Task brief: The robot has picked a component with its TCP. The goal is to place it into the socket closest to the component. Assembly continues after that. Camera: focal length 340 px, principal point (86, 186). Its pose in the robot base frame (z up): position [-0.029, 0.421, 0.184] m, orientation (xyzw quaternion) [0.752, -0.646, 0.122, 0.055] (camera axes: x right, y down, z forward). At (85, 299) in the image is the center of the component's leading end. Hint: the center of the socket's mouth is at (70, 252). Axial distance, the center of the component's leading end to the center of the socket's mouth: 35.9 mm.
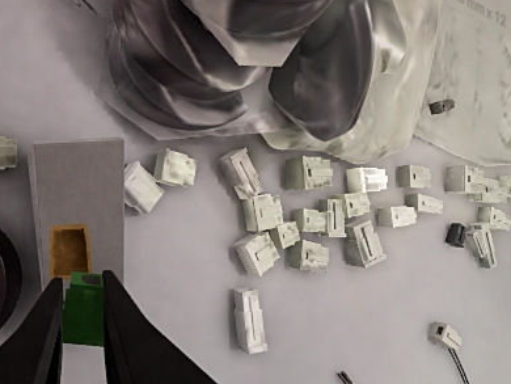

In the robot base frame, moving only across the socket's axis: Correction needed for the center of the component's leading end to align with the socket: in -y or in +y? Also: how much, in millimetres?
+y, 3.1 mm
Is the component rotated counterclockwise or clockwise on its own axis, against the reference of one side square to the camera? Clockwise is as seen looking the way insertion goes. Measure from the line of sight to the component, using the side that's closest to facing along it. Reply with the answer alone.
clockwise
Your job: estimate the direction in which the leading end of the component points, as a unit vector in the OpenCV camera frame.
[-0.01, -0.28, 0.96]
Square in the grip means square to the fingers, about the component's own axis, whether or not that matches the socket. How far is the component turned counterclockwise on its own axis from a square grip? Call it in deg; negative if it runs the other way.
-8
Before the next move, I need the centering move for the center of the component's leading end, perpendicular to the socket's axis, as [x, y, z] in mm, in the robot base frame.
[-0.7, 3.1, -0.5]
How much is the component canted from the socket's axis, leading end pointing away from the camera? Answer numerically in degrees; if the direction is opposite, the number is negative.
0
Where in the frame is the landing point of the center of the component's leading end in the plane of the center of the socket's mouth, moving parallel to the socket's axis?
(77, 252)
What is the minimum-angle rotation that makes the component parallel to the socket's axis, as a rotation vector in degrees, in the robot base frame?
[5, 2, 2]
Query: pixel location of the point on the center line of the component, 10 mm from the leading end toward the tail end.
(86, 318)
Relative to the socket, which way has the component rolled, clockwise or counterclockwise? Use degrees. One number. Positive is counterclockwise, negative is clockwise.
-9
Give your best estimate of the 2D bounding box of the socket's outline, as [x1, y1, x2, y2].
[52, 228, 88, 275]
